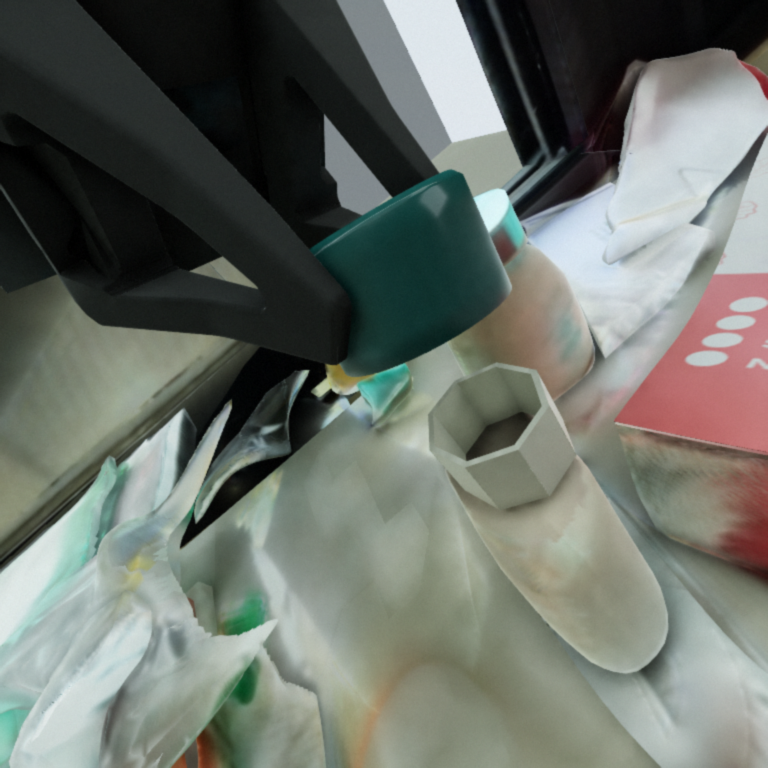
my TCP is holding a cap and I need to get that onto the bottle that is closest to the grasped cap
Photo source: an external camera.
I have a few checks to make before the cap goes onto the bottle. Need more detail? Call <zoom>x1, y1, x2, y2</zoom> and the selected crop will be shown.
<zoom>290, 150, 640, 500</zoom>
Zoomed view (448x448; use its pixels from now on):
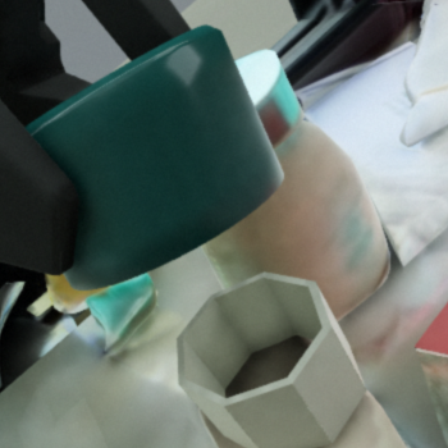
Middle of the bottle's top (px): (245, 332)
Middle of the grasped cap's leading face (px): (171, 226)
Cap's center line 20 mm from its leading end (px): (107, 104)
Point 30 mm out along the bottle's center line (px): (160, 208)
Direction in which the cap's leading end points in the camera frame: [0.48, 0.83, 0.28]
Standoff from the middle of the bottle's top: 26 mm
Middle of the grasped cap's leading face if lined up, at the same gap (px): (172, 226)
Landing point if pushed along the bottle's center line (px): (244, 333)
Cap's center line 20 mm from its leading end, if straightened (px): (96, 117)
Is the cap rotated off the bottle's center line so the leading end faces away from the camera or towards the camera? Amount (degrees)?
Towards, 17°
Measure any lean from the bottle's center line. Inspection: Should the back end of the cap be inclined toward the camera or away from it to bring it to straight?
The back end should be inclined 17° toward the camera.
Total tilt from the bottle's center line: 18°
